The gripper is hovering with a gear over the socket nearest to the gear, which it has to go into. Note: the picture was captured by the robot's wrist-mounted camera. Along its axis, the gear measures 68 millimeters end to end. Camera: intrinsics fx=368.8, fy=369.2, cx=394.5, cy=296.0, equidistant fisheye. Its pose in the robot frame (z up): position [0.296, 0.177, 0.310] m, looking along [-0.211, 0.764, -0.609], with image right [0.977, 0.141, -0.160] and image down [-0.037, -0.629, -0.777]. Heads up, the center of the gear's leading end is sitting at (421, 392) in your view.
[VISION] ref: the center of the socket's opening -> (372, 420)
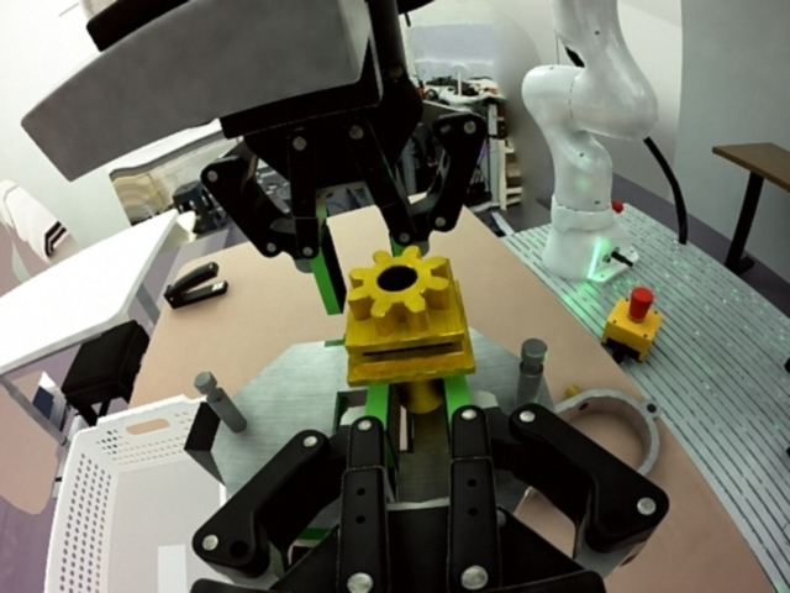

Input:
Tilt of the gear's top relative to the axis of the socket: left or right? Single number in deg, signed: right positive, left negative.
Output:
-1
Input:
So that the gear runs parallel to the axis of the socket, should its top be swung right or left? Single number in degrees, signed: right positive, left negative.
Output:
1
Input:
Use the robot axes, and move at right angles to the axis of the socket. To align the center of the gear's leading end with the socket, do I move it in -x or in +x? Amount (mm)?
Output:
-x, 21.9 mm
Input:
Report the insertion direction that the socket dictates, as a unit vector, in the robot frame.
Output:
[0.00, 0.00, -1.00]
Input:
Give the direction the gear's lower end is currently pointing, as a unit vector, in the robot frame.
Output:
[-0.01, 0.09, -1.00]
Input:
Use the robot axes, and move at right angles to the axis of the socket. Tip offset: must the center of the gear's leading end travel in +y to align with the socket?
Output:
No
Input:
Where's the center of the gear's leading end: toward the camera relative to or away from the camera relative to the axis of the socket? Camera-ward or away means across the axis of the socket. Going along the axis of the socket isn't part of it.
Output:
Away
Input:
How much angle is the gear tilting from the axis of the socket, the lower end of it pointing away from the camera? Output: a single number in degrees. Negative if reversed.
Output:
5
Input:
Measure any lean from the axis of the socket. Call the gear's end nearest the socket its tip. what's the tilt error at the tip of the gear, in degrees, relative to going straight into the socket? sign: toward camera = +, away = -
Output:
-5°
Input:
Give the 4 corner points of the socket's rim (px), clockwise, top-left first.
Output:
(337, 392), (411, 385), (413, 453), (329, 457)
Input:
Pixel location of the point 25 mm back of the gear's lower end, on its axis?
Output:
(414, 359)
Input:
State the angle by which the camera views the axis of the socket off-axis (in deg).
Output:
35 degrees
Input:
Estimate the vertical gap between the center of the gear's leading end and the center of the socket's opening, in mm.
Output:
6.4 mm
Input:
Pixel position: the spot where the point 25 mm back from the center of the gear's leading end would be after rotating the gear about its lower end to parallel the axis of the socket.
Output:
(414, 355)
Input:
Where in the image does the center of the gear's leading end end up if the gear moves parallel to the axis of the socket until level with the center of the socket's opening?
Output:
(422, 400)
